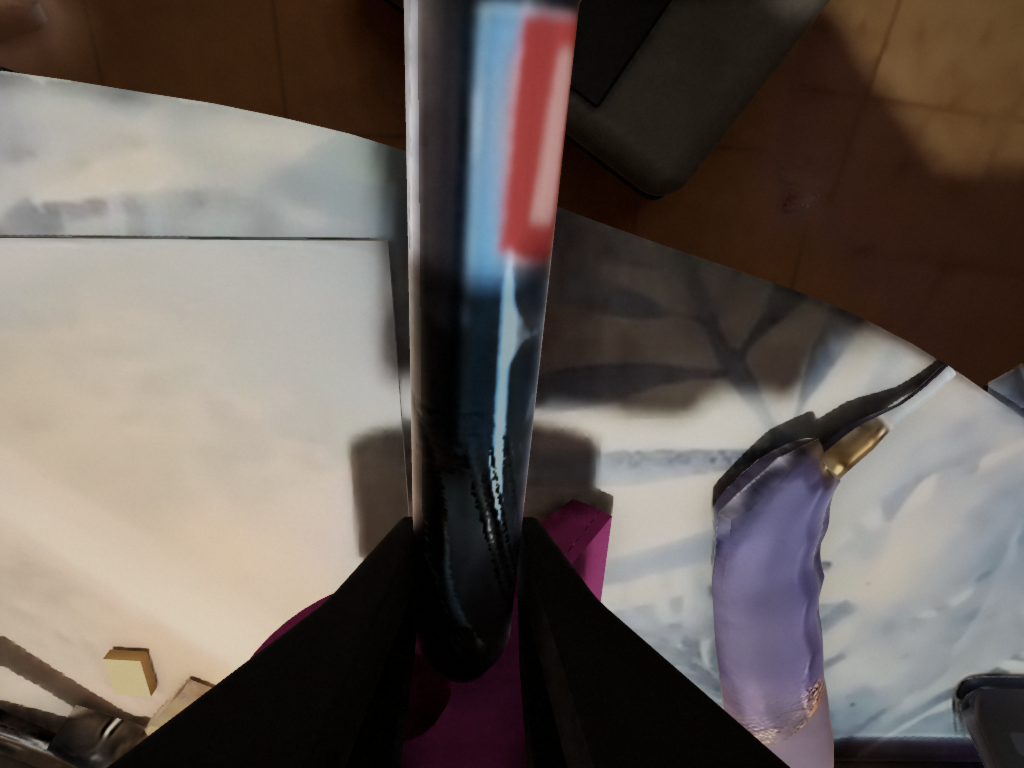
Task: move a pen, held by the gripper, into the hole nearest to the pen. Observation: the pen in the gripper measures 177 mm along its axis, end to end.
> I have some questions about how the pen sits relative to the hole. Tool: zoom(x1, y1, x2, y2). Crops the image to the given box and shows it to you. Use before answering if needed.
zoom(190, 198, 760, 768)
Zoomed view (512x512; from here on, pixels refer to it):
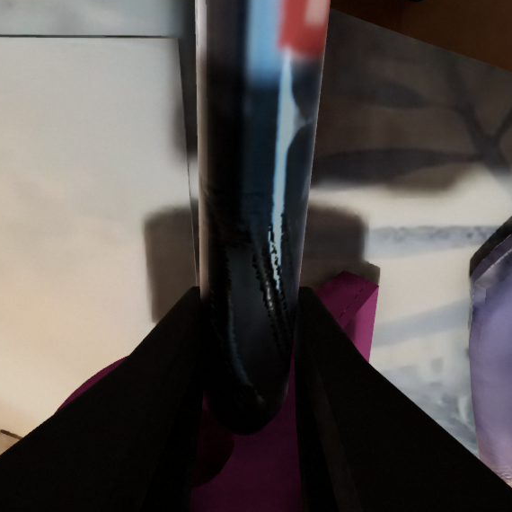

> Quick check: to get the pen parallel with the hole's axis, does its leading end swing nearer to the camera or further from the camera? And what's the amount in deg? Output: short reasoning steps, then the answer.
If it were straight, the pen would be seen about 41° from end-on
It's seen about 39° from end-on
Its back end leans 41 - 39 = 2° nearer to the camera, so its leading end points further from the camera
Answer: 2 deg nearer

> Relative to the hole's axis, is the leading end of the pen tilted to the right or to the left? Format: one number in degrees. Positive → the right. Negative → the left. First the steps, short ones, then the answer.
Leading end at (243, 405)
50 mm back along its center line: (248, 206)
If it were straight, that would be at (244, 201)
The difference has a component of 3.2 px to the right
At about 5.74 px/mm, that's 3.2 / 5.74 = 0.6 mm
Its back end leans asin(0.6 / 50) = 1° that way, so its leading end points to the left
Answer: -1
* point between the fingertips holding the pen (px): (251, 309)
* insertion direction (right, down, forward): [-0.04, 0.90, 0.43]
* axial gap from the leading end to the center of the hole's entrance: 12.0 mm
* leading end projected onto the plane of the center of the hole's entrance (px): (243, 444)
